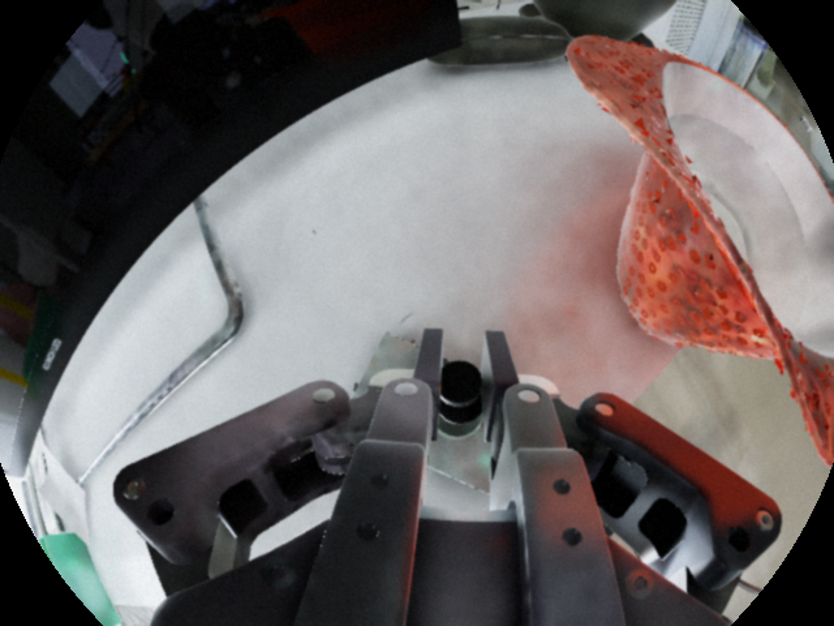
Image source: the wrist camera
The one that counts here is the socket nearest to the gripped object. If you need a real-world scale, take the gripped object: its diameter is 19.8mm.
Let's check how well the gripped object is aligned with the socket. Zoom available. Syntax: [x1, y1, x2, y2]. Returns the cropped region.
[390, 320, 530, 460]
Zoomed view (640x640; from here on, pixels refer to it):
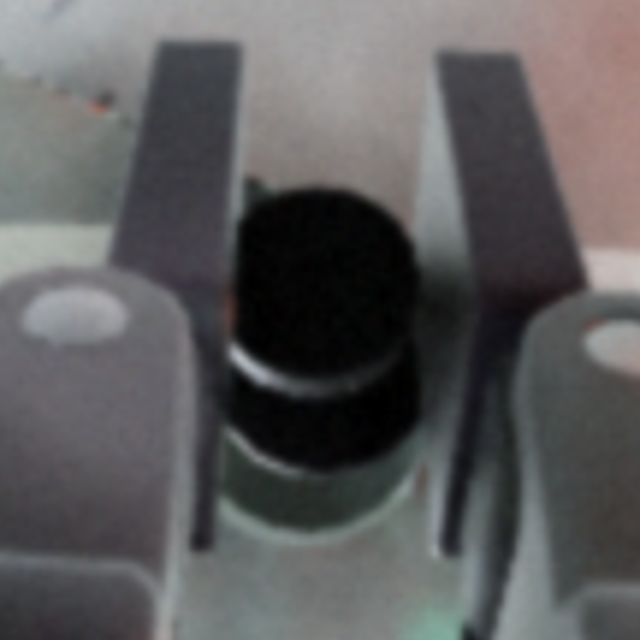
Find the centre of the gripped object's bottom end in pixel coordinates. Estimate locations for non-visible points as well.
(323, 373)
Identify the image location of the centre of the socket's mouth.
(303, 420)
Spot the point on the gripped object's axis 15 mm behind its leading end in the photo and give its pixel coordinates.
(318, 311)
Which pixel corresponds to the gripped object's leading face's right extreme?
(435, 369)
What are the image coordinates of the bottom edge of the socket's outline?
(304, 546)
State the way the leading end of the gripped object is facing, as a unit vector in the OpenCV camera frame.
[0.15, 0.59, 0.79]
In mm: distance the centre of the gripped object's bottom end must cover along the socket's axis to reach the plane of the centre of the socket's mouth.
Unclear when looking along the axis: roughly 0 to 10 mm. A side view would help.
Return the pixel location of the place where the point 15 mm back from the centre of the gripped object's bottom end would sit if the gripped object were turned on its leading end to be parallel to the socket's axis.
(318, 371)
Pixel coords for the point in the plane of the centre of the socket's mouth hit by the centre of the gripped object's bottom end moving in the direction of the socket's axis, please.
(324, 374)
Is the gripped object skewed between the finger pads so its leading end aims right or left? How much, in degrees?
6° right
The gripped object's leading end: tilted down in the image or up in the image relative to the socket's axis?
Down
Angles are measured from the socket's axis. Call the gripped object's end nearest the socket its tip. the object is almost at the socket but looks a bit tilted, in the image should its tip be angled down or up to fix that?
its tip should be angled up.
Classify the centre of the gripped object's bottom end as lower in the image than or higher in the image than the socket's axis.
Higher
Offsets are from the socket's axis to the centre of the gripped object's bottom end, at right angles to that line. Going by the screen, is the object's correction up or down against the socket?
The correction is down on the screen.
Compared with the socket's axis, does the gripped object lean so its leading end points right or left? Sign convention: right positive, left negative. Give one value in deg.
0
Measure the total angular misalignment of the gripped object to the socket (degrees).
19
